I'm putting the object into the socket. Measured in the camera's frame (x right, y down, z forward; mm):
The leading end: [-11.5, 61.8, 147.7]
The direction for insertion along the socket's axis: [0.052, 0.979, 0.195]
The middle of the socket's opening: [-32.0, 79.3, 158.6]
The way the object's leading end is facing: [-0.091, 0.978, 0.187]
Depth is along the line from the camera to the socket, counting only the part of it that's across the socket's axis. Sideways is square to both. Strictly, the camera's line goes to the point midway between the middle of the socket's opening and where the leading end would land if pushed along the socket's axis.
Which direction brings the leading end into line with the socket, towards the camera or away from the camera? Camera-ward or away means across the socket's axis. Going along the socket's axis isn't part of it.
Away
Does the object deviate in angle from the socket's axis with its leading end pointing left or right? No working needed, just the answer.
Left
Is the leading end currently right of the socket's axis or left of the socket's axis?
Right
